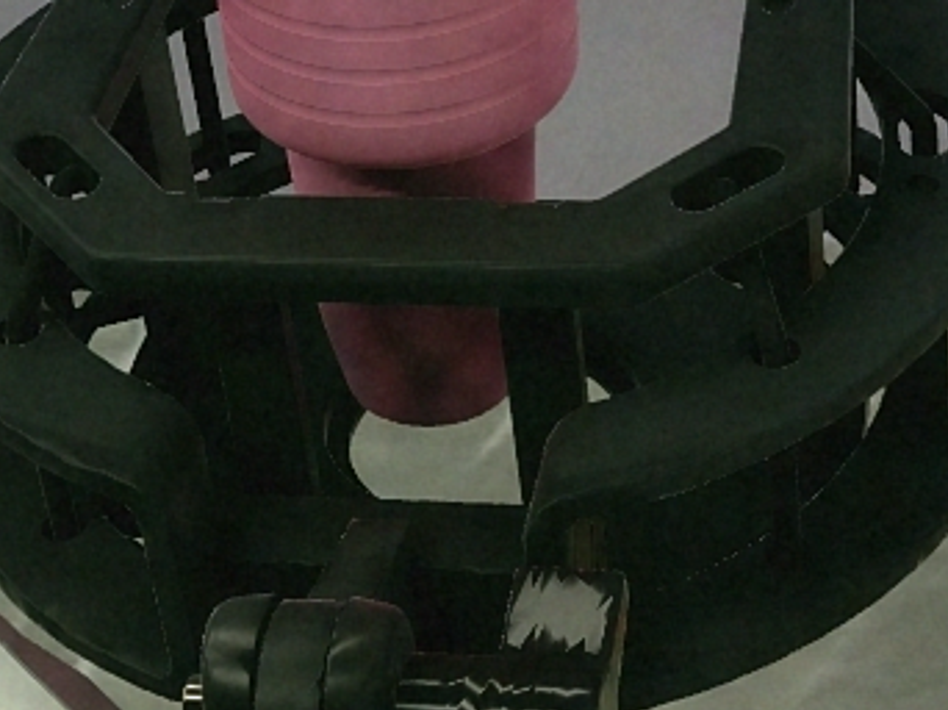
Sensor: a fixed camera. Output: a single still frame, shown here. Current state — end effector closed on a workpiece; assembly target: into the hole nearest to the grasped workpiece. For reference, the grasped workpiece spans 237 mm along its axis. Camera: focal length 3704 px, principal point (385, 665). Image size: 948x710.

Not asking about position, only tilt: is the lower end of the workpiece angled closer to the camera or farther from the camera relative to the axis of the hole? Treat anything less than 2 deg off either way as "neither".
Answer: neither
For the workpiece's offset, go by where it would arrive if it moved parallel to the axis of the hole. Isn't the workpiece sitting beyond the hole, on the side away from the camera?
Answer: No
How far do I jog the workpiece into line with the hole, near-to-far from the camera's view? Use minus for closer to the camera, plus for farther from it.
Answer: +6.1 mm
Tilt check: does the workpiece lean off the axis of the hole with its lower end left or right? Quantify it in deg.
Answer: Left, 1 deg
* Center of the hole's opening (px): (478, 406)
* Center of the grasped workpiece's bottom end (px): (434, 381)
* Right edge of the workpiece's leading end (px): (520, 372)
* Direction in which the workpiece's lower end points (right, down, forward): [0.08, 0.74, 0.66]
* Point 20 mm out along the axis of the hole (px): (459, 244)
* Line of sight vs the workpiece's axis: 53 deg
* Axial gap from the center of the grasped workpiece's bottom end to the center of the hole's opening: 0.86 cm
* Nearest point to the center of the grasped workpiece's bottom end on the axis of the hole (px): (470, 338)
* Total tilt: 1 deg
